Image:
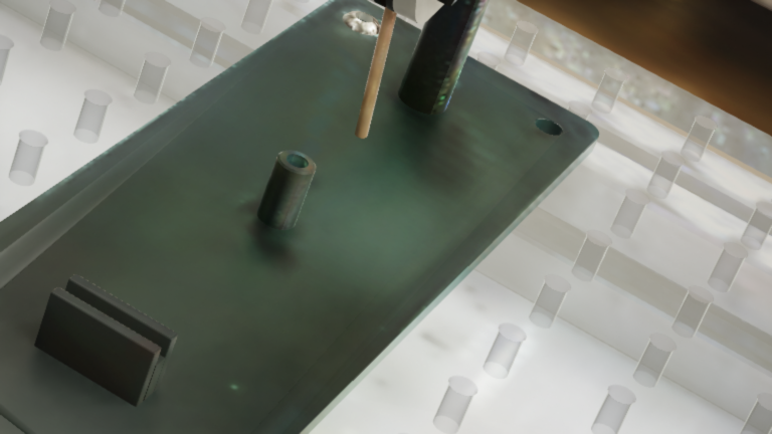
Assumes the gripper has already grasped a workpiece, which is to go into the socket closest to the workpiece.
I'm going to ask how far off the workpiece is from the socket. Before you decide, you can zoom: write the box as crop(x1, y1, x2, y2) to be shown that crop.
crop(240, 0, 510, 270)
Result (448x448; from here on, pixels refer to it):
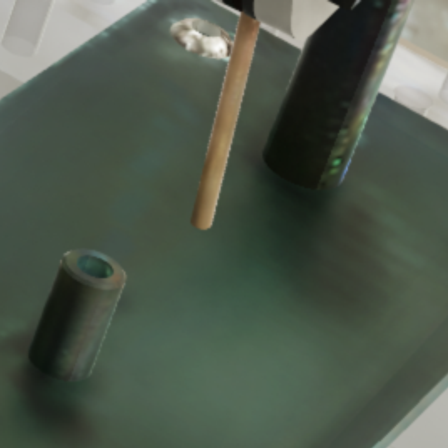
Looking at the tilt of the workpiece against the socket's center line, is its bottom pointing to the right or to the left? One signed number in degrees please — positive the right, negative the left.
6.6
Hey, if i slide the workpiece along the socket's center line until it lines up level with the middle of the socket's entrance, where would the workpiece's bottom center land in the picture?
(172, 297)
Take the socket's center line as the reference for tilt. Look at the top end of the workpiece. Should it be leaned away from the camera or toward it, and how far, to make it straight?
Toward the camera, 3.1 degrees
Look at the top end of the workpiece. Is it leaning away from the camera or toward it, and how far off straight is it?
Away from the camera, 3.1 degrees
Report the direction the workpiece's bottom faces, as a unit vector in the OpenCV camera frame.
[-0.22, 0.86, 0.47]
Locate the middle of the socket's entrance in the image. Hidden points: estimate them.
(94, 266)
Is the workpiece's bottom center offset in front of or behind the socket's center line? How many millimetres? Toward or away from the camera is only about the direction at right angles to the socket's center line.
in front, 0.4 mm
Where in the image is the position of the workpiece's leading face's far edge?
(202, 220)
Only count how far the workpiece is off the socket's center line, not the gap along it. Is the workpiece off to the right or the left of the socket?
It's off to the right.
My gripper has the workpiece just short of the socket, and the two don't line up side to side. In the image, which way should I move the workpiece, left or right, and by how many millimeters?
Left, 9.8 mm
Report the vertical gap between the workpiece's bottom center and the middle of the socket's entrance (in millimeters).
10.5 mm
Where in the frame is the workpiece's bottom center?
(200, 224)
